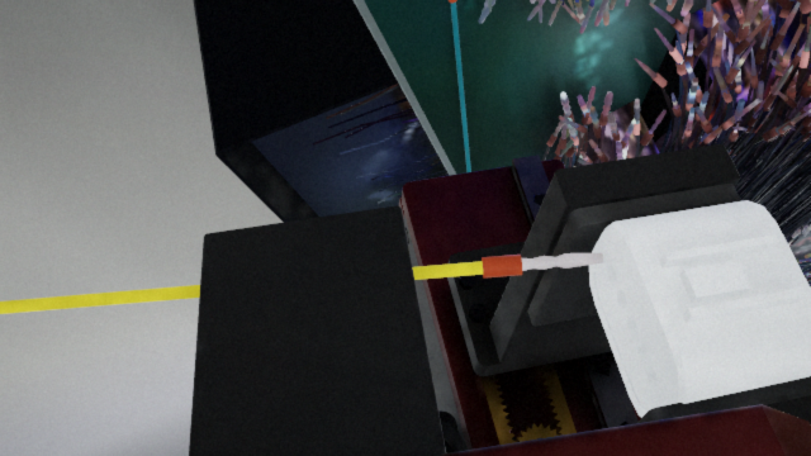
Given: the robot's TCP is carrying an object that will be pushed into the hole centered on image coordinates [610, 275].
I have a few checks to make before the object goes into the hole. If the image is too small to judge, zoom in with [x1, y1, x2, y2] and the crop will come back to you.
[440, 110, 680, 350]
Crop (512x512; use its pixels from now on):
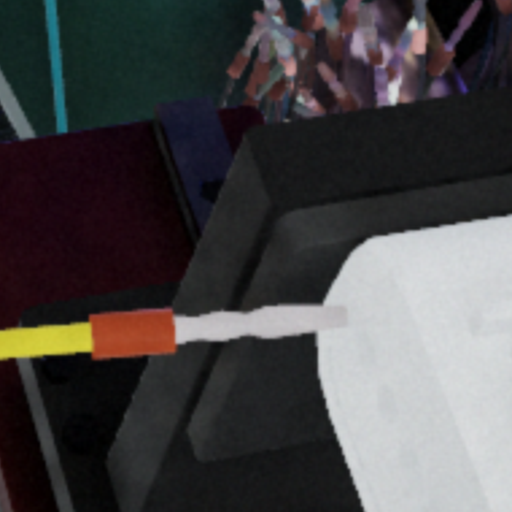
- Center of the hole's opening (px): (362, 353)
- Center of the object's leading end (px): (346, 315)
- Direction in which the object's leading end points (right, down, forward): [1.00, -0.08, -0.03]
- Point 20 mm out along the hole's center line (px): (90, 401)
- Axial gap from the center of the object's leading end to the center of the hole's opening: 1 mm
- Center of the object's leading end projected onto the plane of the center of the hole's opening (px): (365, 312)
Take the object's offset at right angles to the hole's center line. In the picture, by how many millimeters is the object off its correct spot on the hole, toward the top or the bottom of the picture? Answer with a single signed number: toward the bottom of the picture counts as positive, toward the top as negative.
-3 mm
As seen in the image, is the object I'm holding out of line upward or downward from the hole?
upward
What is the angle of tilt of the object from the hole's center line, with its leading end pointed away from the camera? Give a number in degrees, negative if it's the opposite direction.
-12
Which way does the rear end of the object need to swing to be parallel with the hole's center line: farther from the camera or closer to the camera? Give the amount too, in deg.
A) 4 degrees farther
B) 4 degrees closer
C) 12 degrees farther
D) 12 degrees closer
D
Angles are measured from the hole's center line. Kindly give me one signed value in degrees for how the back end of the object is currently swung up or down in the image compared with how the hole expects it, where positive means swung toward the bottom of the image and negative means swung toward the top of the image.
-5°
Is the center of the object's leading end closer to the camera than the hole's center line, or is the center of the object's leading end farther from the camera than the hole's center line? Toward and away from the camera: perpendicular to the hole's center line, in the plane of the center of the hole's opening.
Closer
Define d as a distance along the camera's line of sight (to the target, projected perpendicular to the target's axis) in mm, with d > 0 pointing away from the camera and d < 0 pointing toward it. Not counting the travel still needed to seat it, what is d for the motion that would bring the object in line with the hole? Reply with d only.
2
